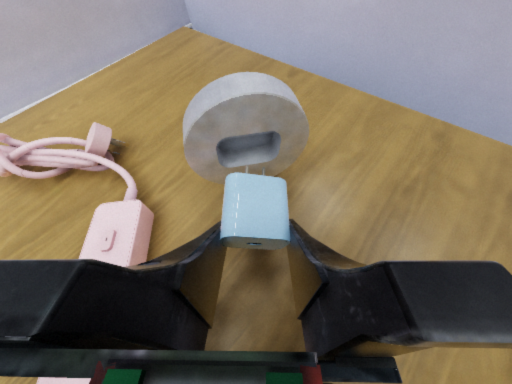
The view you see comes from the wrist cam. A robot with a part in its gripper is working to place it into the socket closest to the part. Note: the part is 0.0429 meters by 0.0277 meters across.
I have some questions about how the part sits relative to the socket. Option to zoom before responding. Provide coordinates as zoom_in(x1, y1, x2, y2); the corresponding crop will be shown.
zoom_in(130, 110, 340, 320)
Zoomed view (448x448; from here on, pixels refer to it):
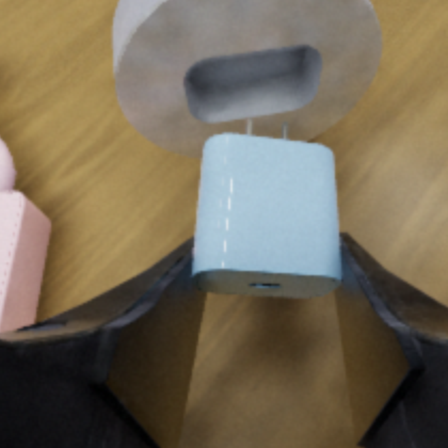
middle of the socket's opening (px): [254, 86]
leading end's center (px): [267, 121]
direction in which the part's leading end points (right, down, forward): [0.01, -0.88, 0.48]
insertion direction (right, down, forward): [-0.22, -0.84, 0.50]
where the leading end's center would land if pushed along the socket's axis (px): [261, 99]
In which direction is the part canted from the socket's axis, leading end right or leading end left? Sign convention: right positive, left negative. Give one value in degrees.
13
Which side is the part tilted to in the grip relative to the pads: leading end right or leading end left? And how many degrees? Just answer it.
0°
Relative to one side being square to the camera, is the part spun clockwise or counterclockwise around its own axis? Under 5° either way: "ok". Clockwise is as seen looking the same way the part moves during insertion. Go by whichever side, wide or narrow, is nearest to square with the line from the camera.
clockwise
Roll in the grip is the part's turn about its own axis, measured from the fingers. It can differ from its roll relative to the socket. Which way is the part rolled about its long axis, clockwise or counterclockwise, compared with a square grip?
clockwise
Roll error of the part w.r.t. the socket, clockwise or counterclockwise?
clockwise
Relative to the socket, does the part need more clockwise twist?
No.
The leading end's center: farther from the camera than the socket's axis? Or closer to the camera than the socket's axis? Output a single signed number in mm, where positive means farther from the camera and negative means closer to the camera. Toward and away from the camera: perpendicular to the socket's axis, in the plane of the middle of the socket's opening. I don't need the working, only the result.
7.7
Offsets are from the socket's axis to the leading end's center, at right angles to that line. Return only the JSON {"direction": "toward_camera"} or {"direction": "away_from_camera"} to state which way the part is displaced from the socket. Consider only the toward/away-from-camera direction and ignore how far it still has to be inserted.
{"direction": "away_from_camera"}
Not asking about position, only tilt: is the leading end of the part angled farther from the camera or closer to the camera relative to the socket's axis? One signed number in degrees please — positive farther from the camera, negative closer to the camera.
0
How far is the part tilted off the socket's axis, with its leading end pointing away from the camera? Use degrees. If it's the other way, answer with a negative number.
0
